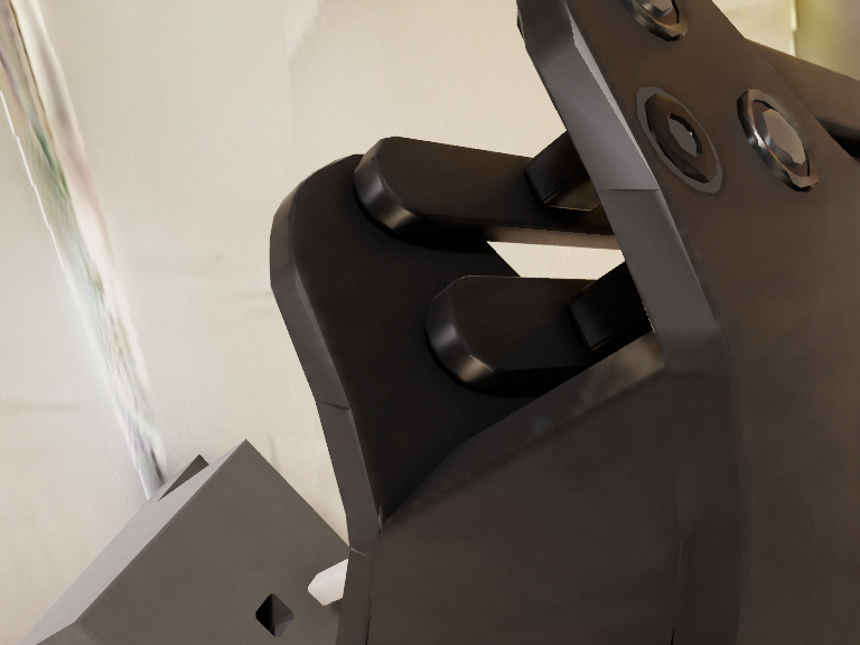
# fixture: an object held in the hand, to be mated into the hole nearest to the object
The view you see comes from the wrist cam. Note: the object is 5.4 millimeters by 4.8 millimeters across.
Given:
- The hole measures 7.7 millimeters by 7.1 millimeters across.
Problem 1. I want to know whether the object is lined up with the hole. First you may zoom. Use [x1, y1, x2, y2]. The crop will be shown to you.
[230, 505, 370, 645]
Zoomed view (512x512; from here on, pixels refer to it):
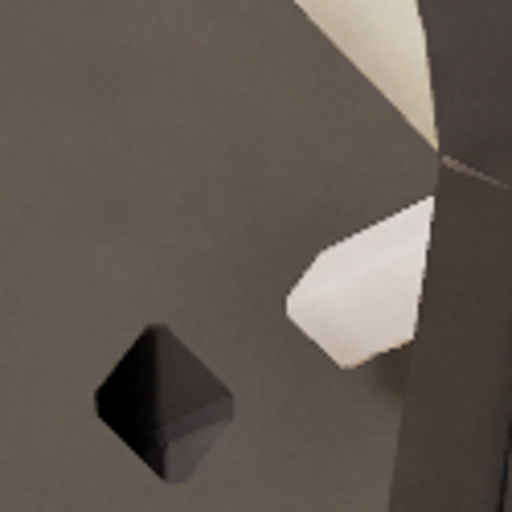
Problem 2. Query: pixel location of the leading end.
(337, 309)
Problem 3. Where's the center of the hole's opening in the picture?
(166, 404)
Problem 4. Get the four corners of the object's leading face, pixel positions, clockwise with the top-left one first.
(326, 245), (393, 311), (348, 374), (280, 307)
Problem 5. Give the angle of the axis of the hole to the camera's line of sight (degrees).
31
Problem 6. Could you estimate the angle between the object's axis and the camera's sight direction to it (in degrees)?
32
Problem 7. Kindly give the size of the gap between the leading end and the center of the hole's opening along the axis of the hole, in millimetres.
17.6
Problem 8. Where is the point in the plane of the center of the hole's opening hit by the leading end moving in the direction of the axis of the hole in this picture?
(184, 376)
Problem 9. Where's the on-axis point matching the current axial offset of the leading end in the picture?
(318, 337)
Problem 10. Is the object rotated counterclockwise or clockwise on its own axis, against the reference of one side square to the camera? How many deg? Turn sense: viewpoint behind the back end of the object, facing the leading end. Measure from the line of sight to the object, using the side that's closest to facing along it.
24° counterclockwise
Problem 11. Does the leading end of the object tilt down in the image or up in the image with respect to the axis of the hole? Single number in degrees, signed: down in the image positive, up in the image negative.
1
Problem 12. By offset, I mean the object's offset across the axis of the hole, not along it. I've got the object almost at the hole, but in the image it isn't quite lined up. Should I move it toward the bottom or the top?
bottom
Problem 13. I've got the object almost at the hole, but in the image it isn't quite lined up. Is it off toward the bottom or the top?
top
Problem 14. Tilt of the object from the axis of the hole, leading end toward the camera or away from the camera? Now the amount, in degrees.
2° away
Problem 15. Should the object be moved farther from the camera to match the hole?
No
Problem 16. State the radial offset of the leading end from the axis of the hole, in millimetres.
2.1
